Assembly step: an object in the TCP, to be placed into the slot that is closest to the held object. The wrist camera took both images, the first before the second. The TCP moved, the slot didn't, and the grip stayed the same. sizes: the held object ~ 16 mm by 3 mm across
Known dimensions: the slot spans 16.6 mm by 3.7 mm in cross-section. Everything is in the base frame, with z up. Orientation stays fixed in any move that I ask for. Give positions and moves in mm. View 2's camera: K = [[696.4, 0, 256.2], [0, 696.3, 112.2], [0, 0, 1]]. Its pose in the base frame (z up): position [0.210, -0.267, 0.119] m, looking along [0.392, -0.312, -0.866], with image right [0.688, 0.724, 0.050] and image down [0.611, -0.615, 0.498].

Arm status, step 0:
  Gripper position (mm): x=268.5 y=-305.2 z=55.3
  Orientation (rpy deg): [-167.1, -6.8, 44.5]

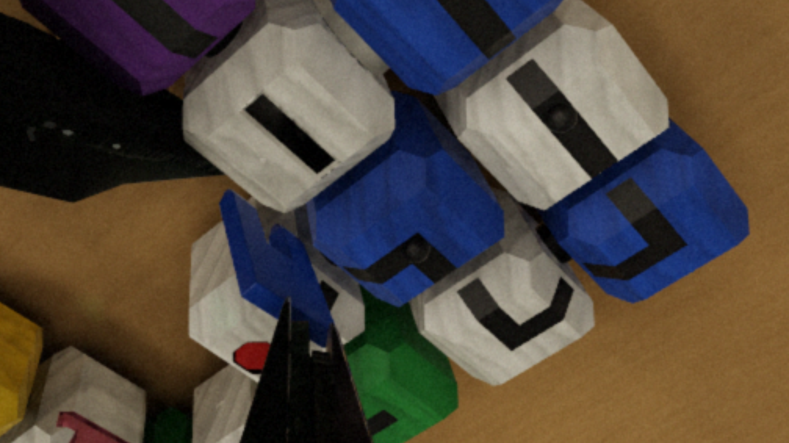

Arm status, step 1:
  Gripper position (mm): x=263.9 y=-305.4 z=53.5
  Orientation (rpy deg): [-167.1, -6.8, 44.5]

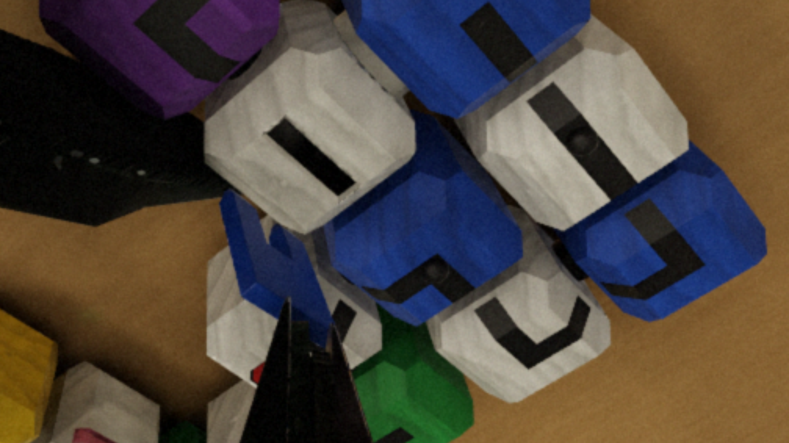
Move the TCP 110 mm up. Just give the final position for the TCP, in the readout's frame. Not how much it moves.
x=263.9 y=-305.4 z=163.5
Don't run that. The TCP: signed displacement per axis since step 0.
x=-4.6 y=-0.2 z=-1.8
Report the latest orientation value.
[-167.1, -6.8, 44.5]
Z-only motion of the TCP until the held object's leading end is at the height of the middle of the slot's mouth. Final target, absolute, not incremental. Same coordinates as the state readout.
x=263.9 y=-305.4 z=49.9
